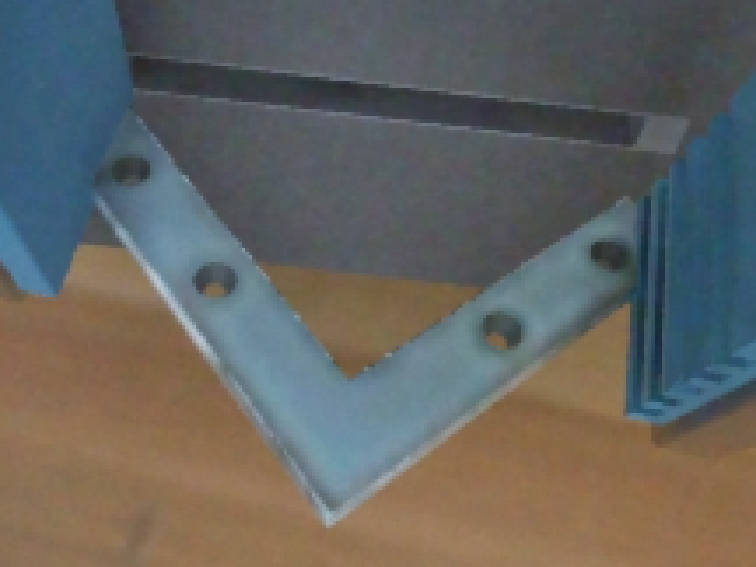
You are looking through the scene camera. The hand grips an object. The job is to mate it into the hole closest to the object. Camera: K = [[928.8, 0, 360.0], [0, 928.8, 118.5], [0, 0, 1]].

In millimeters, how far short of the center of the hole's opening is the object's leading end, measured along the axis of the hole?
7.9 mm
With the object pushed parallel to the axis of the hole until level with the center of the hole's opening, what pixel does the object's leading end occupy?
(381, 102)
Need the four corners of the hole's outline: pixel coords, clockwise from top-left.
(121, 54), (647, 115), (634, 146), (124, 87)
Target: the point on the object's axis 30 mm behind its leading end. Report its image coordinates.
(338, 454)
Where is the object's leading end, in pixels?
(378, 156)
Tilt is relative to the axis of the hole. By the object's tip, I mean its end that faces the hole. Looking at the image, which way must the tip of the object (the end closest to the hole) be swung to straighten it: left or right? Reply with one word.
left
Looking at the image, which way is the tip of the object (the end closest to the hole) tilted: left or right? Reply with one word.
right
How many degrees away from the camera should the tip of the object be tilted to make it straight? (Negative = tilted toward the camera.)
3°
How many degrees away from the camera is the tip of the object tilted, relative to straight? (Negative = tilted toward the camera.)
-3°
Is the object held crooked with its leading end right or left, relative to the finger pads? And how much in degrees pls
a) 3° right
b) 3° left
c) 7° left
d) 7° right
b
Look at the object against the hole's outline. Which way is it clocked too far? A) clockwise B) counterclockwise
A
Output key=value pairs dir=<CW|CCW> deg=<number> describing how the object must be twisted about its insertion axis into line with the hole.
dir=CCW deg=2
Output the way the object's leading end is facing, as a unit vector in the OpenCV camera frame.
[0.11, -0.71, 0.70]
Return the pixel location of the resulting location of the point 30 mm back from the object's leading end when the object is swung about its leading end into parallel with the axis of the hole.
(362, 446)
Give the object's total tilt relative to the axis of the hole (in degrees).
5°
